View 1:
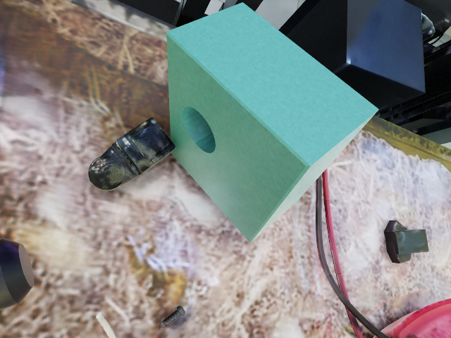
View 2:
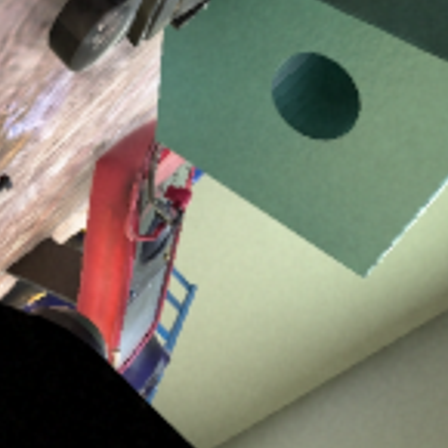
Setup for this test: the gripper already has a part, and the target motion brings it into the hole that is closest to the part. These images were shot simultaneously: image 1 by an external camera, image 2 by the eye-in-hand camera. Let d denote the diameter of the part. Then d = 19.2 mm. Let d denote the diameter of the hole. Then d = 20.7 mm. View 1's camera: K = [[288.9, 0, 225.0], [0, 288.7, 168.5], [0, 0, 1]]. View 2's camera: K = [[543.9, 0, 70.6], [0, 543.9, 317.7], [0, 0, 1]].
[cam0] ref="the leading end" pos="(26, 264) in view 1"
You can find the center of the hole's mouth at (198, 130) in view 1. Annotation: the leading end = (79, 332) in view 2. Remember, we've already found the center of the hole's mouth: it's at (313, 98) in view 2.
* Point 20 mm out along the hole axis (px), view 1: (156, 155)
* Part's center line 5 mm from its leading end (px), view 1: (6, 272)
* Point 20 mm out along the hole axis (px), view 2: (255, 154)
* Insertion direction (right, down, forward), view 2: [0.70, -0.67, 0.23]
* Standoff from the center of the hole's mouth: 71.1 mm
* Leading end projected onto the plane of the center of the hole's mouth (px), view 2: (294, 122)
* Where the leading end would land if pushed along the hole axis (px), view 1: (211, 147)
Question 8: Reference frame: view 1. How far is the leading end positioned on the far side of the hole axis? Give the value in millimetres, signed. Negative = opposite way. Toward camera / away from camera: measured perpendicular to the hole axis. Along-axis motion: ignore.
-2.0
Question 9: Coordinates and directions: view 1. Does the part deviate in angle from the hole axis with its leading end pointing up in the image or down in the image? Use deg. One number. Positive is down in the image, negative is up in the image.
+16.3
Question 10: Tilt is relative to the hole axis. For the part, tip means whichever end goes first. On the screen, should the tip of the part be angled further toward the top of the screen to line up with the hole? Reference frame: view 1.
Yes
